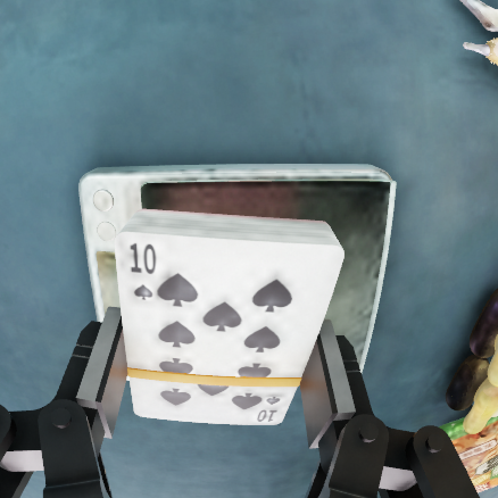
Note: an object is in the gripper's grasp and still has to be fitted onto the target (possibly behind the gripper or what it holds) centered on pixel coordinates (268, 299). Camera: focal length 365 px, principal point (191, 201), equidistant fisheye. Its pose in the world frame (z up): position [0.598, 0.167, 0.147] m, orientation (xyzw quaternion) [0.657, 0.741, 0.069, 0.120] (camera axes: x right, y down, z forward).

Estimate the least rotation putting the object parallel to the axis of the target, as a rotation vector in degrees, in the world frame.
[2, -11, 0]
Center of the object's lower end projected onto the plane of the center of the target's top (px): (222, 290)
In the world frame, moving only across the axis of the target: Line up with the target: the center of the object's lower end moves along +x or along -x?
+x
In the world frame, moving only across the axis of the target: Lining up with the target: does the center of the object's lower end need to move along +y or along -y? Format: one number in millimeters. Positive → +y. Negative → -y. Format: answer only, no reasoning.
+19.4
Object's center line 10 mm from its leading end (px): (220, 345)
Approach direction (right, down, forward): [0.09, -0.26, 0.96]
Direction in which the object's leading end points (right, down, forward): [0.08, -0.44, 0.89]
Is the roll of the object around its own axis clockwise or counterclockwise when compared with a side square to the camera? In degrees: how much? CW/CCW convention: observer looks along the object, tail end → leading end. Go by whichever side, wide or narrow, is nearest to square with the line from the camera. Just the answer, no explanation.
4° clockwise
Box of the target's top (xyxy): [139, 182, 396, 383]
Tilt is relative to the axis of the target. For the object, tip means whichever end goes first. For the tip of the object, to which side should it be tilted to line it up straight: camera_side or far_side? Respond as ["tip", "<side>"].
["tip", "far_side"]
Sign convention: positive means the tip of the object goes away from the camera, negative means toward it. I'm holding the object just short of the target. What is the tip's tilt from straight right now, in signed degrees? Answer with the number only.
-11
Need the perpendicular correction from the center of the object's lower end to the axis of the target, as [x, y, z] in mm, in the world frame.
[1.6, 19.4, 0.0]
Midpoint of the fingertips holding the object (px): (217, 339)
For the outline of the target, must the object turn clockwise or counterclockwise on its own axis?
Counterclockwise
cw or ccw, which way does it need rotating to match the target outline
ccw
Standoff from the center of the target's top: 23.9 mm
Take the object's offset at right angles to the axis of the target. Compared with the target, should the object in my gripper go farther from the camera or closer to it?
It should go farther from the camera.
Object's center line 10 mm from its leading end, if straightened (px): (220, 341)
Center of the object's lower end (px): (221, 324)
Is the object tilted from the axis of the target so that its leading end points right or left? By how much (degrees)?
1° right
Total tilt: 11°
